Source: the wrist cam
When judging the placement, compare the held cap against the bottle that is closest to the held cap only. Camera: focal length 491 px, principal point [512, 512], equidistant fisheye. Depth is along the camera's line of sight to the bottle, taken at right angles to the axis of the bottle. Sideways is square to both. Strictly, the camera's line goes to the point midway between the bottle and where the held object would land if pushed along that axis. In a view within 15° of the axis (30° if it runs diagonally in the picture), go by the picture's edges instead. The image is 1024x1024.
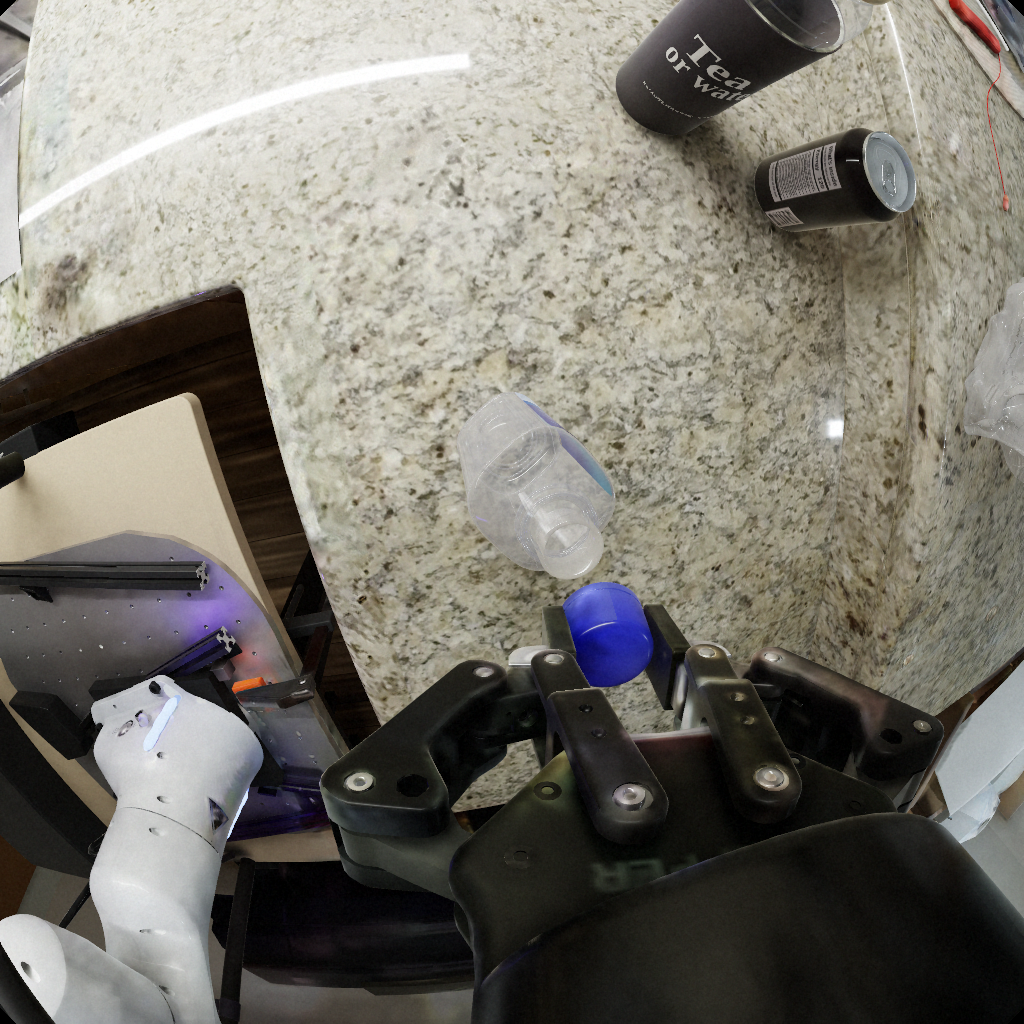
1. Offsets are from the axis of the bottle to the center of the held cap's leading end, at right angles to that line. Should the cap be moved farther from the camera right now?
No
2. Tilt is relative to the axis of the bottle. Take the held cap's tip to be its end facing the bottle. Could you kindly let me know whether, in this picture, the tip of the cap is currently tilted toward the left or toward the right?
The tip is tilted toward the right.
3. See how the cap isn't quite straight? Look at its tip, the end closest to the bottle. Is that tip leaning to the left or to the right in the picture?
Right
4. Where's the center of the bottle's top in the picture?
[572, 550]
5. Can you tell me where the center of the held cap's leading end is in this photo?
[600, 617]
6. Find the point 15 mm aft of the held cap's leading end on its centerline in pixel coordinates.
[606, 643]
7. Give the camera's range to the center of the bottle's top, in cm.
18.5 cm
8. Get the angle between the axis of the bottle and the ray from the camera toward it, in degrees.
31
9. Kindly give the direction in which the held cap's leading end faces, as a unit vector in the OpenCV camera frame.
[0.00, -0.41, 0.91]
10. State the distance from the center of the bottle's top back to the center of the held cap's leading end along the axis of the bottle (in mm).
19.9
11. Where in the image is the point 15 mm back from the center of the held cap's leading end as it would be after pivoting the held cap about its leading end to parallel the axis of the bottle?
[613, 641]
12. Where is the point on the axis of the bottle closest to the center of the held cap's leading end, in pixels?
[587, 576]
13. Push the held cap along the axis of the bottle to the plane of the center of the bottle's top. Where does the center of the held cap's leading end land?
[585, 589]
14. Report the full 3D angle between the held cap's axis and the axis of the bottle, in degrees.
9
